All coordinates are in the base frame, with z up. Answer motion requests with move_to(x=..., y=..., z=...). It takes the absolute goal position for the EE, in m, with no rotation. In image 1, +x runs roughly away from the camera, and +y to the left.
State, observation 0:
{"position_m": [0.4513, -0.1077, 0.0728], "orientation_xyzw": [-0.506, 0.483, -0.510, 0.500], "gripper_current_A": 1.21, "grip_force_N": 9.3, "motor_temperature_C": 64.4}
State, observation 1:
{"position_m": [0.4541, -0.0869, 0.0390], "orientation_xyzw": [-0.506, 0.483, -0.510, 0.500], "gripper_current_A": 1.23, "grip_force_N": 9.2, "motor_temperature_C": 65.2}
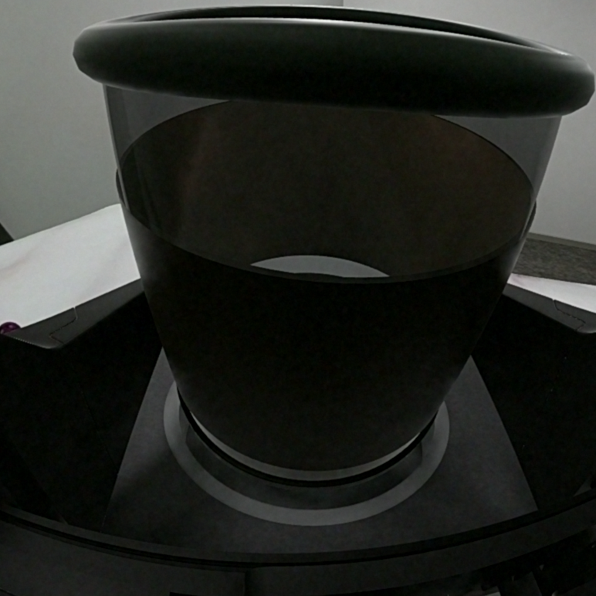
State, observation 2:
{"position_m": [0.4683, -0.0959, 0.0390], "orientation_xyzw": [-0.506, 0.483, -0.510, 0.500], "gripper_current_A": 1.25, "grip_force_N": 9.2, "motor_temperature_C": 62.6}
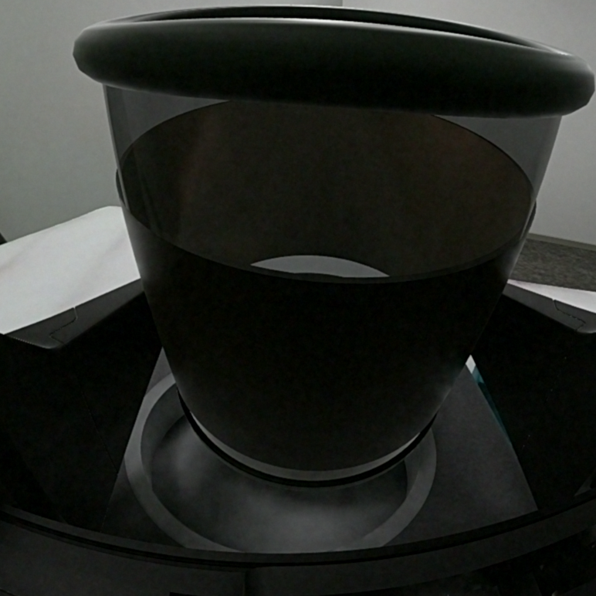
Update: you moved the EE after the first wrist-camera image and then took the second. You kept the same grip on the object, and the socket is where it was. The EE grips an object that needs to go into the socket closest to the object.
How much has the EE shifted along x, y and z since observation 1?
[0.0142, -0.0090, 0.0000]
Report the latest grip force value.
9.2 N
